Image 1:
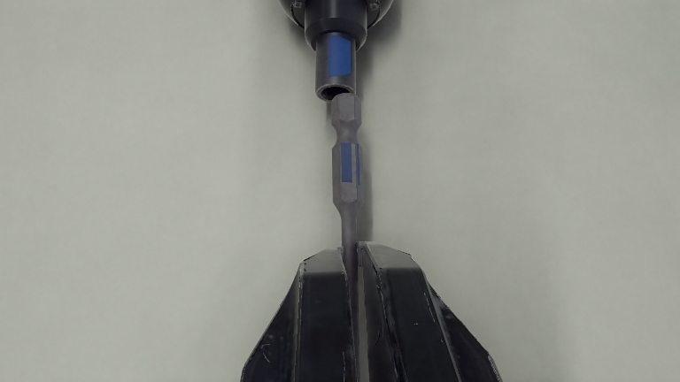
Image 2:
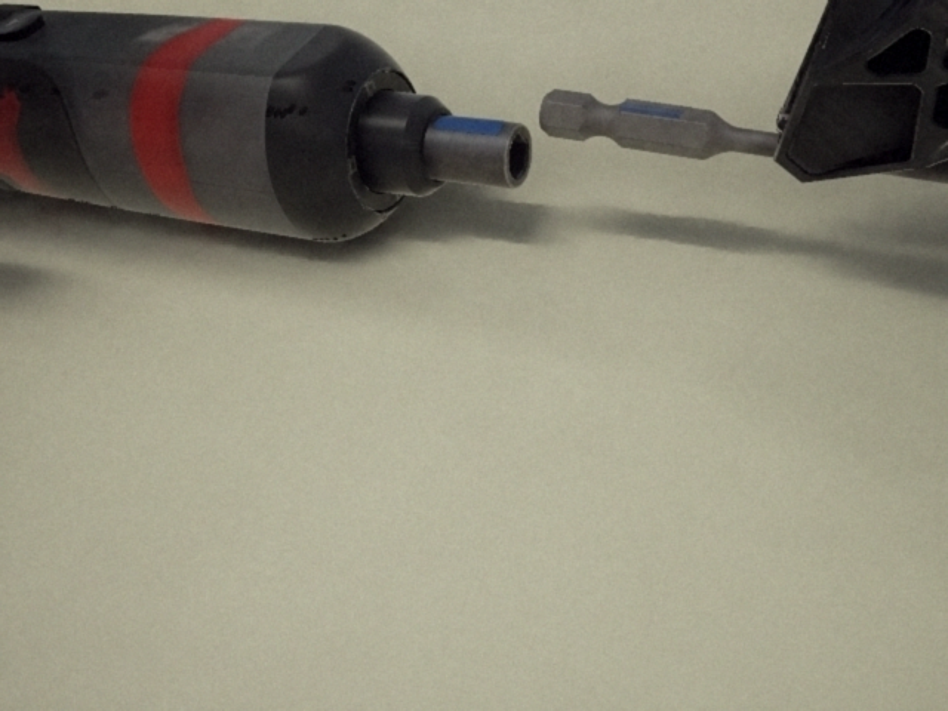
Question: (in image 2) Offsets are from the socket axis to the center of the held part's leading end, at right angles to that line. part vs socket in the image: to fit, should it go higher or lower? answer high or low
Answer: low
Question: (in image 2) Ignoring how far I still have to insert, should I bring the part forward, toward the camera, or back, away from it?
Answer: I should bring it back.
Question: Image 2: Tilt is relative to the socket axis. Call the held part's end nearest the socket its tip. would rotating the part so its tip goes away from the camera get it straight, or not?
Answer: yes
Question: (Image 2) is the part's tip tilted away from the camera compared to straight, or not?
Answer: no
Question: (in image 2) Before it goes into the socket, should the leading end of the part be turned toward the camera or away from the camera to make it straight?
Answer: away
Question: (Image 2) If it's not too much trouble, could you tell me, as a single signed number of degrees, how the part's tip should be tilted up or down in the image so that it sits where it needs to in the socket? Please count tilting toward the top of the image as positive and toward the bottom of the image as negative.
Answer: -2.8°
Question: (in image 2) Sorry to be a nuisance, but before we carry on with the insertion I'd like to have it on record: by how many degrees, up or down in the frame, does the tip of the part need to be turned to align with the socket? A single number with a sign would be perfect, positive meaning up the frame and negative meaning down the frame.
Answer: -2.8°
